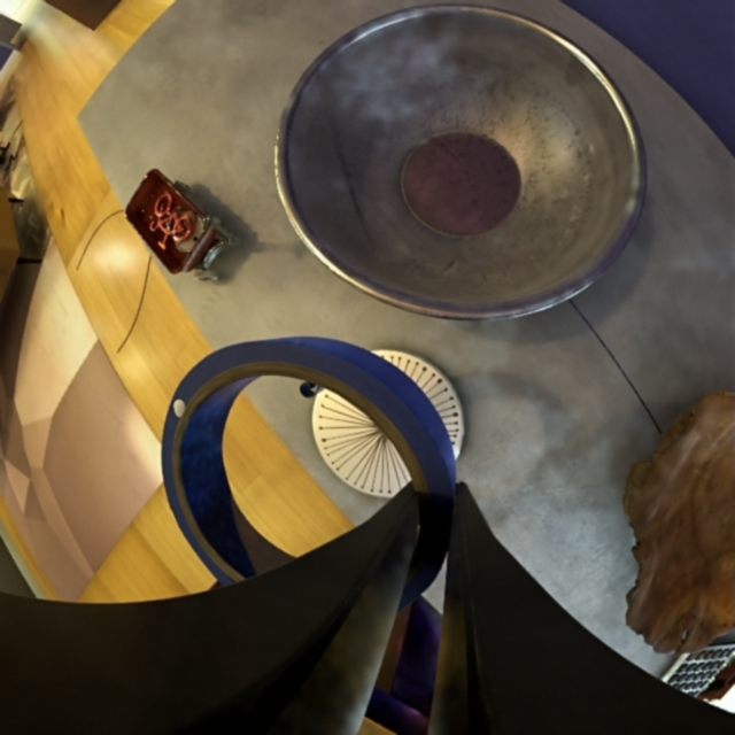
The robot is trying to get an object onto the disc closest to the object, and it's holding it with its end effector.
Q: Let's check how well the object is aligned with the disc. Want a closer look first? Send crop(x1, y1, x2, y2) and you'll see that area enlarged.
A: crop(120, 180, 560, 620)
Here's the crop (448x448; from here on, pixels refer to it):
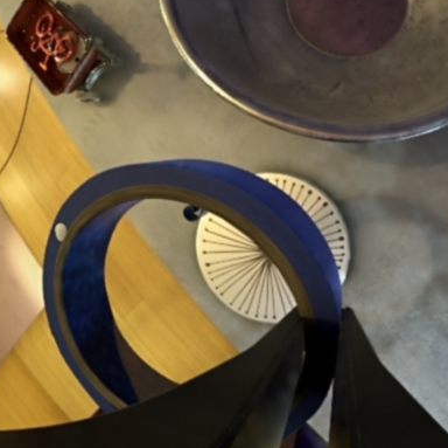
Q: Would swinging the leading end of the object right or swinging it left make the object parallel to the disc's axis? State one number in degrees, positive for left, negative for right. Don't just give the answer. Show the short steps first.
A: Leading end at [196, 302]
20 mm back along its center line: [170, 329]
If it were straight, that would be at [170, 326]
The difference has a component of 0.1 px left
At about 3.16 px/mm, that's 0.1 / 3.16 = 0.0 mm
Its back end leans asin(0.0 / 20) = 0° that way
=> 0
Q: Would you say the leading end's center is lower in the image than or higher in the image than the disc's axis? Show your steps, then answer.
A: Leading end at [196, 302], disc at [269, 251]
Gap along the axis ≈ 124.5 mm
Pushed straight on, it lands at [270, 231]
Its miss has a component of 20.3 px up in the image
Scale that way ≈ 1.5 px/mm
Offset = 20.3 / 1.5 = 13.5 mm
=> higher
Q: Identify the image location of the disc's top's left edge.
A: [195, 246]
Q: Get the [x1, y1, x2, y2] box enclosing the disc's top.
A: [195, 172, 349, 323]
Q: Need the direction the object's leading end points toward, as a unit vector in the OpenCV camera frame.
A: [0.25, -0.12, 0.96]
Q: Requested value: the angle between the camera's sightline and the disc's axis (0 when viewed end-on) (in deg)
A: 18°
